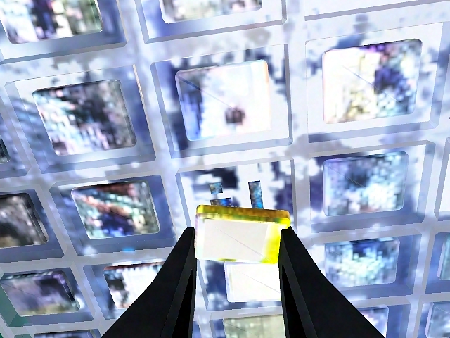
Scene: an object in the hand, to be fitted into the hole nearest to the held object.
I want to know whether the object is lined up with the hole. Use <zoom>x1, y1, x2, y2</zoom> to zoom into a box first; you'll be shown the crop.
<zoom>80, 80, 330, 330</zoom>
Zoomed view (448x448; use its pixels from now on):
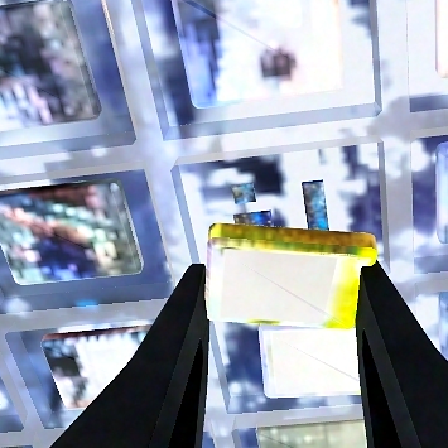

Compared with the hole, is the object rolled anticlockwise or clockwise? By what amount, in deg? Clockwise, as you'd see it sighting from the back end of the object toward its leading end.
Clockwise, 13 degrees

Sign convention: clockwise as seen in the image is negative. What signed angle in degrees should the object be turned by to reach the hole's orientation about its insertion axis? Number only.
13

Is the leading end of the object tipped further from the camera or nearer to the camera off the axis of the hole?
Nearer

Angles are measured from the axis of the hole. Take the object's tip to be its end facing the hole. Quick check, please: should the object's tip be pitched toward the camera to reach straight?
No

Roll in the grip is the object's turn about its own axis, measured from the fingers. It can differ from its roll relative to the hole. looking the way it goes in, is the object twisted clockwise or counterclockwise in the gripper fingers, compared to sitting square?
clockwise

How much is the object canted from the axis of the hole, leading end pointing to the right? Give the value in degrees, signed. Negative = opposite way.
+1

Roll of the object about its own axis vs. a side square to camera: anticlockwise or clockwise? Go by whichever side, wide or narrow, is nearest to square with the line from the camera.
Clockwise

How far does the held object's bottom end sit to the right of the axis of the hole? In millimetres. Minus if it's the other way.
-0.1

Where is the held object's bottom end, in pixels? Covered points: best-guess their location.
(286, 268)

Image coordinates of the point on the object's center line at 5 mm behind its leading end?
(286, 288)

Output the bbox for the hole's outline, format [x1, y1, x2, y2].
[168, 141, 391, 295]

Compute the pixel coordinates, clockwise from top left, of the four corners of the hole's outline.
(168, 165), (384, 141), (391, 276), (199, 295)

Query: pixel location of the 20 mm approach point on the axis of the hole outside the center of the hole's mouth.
(286, 280)

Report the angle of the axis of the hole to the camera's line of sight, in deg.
34 degrees

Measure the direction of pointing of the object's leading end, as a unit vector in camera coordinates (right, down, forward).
[0.02, -0.66, 0.75]

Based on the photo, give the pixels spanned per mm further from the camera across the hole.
3.6

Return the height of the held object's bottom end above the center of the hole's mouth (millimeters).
16.5 mm

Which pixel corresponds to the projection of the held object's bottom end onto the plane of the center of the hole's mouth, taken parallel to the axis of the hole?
(284, 223)

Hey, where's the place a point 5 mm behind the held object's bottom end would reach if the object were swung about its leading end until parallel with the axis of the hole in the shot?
(286, 284)
